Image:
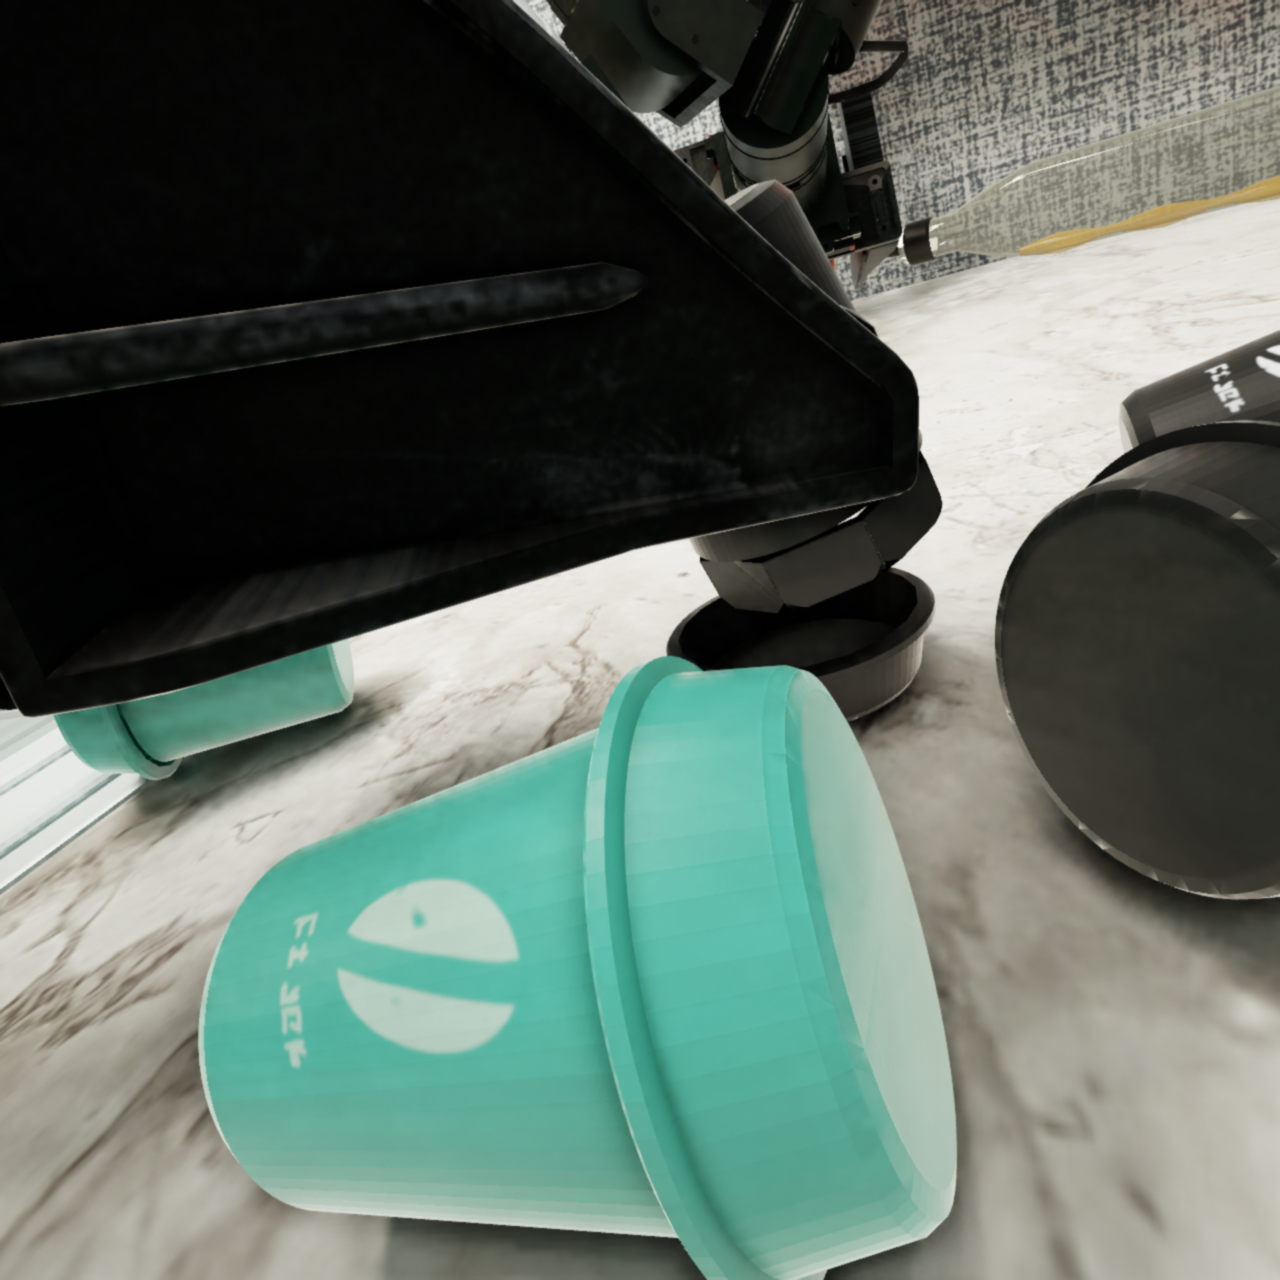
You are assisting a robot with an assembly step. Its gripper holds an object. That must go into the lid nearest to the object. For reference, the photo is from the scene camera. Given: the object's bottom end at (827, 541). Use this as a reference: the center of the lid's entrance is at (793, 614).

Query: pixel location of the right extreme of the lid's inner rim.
(916, 589)

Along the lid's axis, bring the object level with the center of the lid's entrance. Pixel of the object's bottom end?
(841, 608)

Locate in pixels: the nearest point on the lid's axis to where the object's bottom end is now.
(779, 549)

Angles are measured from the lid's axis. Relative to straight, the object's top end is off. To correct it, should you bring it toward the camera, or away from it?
away

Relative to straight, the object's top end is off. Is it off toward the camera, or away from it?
toward

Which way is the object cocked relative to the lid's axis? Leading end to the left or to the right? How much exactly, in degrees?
right, 14°

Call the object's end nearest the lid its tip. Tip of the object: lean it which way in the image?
Left

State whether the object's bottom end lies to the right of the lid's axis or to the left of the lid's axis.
right

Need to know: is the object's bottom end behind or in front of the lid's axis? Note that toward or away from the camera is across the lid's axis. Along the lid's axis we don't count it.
in front

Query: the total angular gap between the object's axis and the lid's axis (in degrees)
15°
